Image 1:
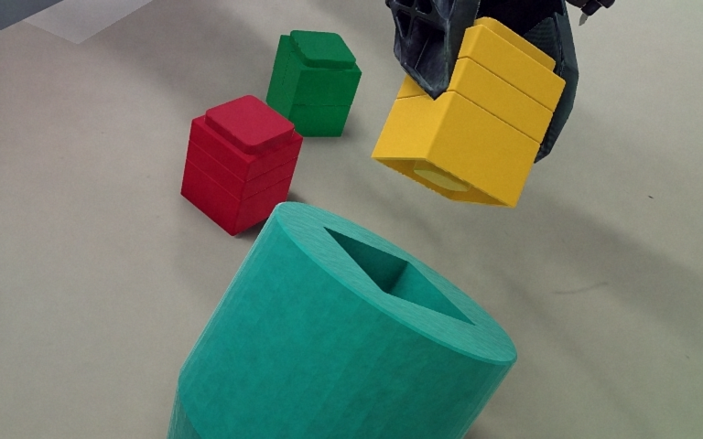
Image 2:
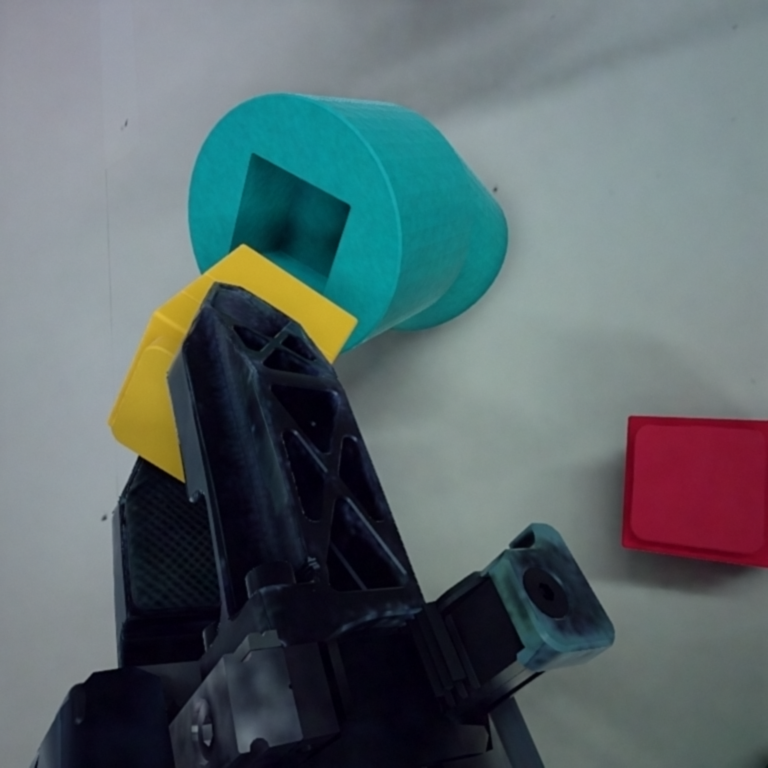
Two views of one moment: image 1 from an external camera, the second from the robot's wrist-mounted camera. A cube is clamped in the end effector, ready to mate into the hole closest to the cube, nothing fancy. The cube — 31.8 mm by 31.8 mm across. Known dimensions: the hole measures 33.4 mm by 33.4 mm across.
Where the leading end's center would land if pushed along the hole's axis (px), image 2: (327, 308)
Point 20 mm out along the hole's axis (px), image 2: (235, 247)
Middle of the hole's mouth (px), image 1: (398, 275)
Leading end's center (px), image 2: (272, 331)
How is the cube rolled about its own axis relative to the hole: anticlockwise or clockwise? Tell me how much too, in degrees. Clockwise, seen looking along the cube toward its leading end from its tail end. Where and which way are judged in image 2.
Clockwise, 13 degrees
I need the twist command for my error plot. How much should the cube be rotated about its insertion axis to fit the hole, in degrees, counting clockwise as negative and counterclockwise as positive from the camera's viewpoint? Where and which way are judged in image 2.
13°
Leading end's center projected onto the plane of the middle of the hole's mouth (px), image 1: (394, 253)
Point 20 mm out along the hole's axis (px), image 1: (439, 209)
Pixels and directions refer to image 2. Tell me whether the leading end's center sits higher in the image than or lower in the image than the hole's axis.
Lower
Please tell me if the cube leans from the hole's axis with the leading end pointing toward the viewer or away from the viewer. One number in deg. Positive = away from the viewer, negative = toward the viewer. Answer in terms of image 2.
+11
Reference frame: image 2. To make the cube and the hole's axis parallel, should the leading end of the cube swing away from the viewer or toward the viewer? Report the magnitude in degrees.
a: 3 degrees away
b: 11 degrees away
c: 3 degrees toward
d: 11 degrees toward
d
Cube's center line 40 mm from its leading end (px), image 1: (493, 55)
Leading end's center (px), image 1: (439, 181)
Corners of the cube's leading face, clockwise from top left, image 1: (369, 157), (424, 158), (516, 208), (452, 201)
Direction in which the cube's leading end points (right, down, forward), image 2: [0.22, -0.50, 0.84]
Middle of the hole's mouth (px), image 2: (284, 236)
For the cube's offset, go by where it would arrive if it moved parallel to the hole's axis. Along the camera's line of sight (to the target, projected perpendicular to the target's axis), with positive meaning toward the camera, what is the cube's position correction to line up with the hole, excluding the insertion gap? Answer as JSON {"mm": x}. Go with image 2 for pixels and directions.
{"mm": -6.3}
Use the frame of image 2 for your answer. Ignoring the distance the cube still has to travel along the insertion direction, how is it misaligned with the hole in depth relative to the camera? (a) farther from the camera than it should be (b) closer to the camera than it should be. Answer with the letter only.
b
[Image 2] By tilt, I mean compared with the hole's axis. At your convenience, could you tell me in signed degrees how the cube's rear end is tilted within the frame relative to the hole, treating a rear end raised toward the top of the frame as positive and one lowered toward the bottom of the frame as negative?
-13°
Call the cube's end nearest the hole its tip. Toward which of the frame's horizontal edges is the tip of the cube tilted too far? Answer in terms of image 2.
Toward the top edge
